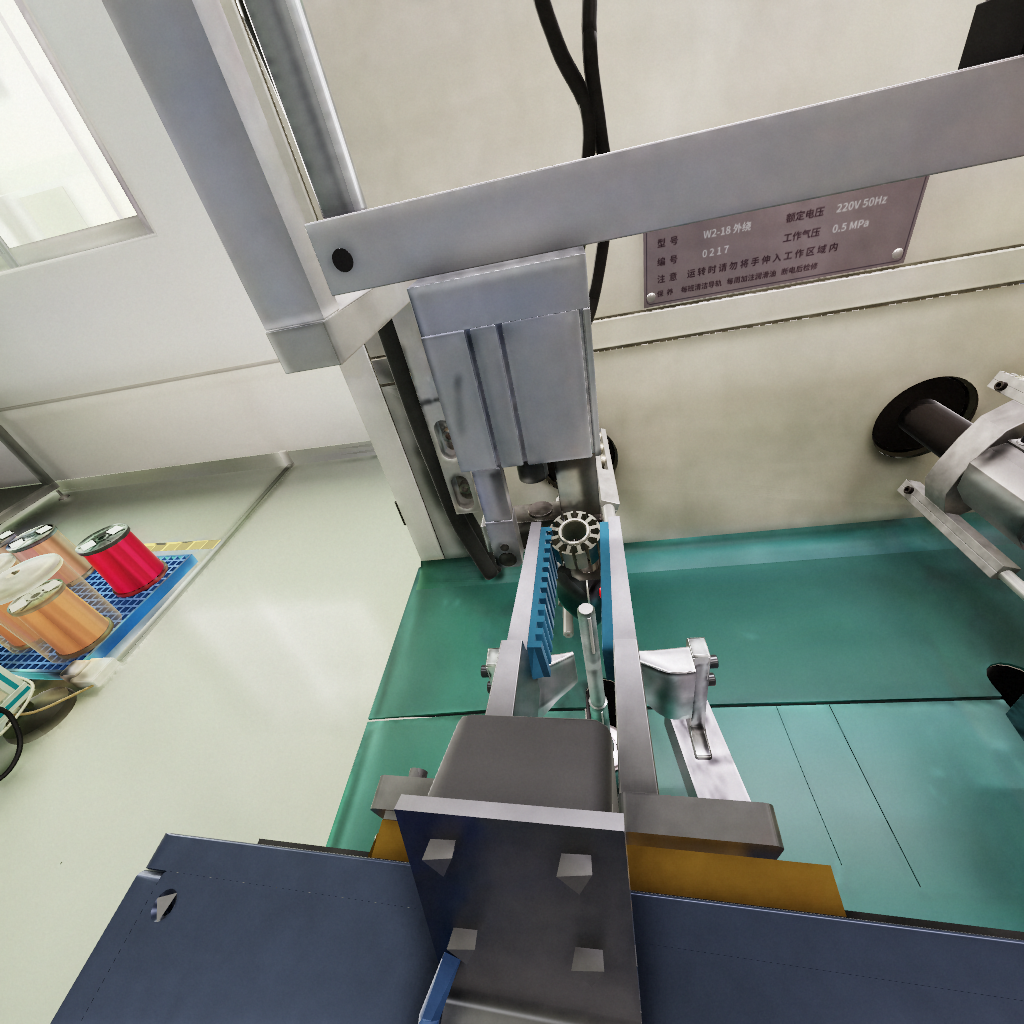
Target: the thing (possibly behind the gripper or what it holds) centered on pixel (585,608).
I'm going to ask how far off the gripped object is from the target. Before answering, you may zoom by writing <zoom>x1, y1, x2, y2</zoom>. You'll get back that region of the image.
<zoom>510, 460, 670, 620</zoom>
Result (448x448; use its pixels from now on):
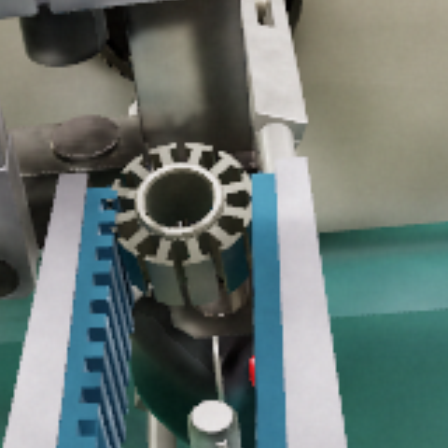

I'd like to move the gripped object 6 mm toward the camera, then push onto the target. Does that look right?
No. That move goes the wrong way. Swing the gripped object's rear end 3° right and 15° away from the camera, pivoting on its bottom. Shift the gripped object 6 mm away from the camera. Then guide it straight on.
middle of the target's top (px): (211, 415)
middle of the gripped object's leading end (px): (189, 248)
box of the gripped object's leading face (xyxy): [121, 191, 260, 310]
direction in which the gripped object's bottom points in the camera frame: [0.23, 0.59, 0.77]
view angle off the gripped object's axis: 33°

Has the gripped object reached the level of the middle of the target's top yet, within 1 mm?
no
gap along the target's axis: 39 mm
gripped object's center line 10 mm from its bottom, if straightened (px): (181, 187)
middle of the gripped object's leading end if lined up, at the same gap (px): (185, 218)
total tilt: 15°
